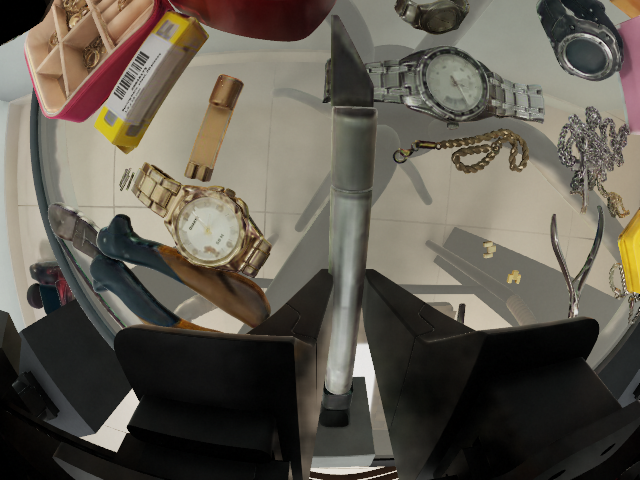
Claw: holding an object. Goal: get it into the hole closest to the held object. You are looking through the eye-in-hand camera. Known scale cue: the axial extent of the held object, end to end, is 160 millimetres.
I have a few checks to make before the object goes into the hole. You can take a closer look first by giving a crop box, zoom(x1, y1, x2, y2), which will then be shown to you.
zoom(260, 320, 420, 480)
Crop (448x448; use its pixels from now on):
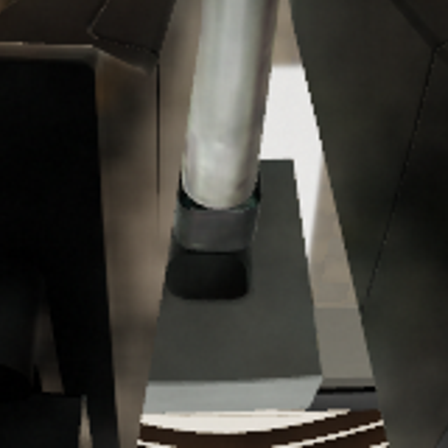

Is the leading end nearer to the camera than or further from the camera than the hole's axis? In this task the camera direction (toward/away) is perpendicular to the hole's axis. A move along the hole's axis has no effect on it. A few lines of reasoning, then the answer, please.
Leading end at (214, 223), hole at (208, 265)
Gap along the axis ≈ 21.0 mm
Pushed straight in, it lands at (208, 274)
Its miss has a component of 9.4 px nearer to the camera
Scale that way ≈ 4.16 px/mm
Offset = 9.4 / 4.16 = 2.3 mm
So: Nearer
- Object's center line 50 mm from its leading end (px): (230, 35)
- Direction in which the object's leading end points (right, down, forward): [-0.01, 0.89, 0.46]
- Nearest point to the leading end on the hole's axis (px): (215, 213)
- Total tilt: 2 degrees
